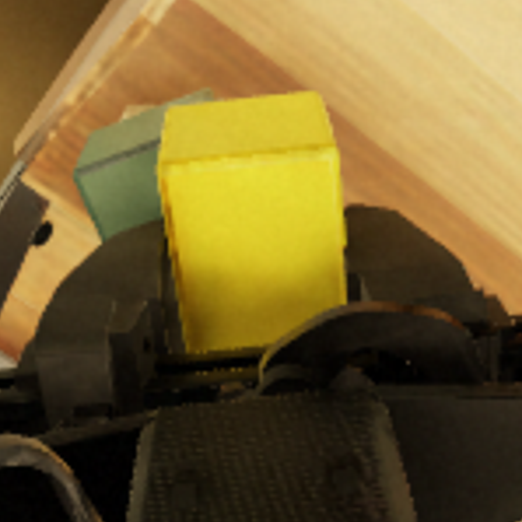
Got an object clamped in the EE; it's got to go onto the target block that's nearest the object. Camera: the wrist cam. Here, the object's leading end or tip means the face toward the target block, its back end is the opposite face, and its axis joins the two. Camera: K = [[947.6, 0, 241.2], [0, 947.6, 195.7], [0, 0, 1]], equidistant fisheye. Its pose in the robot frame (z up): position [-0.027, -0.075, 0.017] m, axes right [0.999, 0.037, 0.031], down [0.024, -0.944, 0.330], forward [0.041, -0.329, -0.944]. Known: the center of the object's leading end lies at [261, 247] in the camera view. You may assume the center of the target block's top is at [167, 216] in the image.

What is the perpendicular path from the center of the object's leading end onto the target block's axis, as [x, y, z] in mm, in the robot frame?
[-18.0, 4.8, 0.0]

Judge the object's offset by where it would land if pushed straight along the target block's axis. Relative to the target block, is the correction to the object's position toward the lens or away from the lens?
Toward the lens

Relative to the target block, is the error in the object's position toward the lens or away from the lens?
Away from the lens

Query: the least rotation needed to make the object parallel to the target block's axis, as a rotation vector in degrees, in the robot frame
[-4, 1, 0]

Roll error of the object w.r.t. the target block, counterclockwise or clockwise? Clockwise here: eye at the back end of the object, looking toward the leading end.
Clockwise

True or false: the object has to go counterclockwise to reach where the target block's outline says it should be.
True.

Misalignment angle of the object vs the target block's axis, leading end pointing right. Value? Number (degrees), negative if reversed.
1

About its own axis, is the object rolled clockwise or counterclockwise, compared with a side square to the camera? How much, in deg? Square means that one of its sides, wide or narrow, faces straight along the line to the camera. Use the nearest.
Counterclockwise, 3°

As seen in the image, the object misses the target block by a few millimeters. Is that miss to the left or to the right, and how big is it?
To the right, 17.8 mm

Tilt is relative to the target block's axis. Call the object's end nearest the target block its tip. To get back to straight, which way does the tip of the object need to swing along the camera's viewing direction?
Away from the camera

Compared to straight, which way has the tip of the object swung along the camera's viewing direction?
Toward the camera
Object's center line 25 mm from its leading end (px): [265, 314]
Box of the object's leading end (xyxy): [165, 87, 344, 384]
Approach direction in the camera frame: [-0.03, -0.33, 0.94]
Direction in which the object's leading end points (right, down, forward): [-0.01, -0.40, 0.92]
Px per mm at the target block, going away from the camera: 4.9
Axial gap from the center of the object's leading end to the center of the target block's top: 3.0 mm
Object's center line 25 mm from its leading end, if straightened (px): [268, 304]
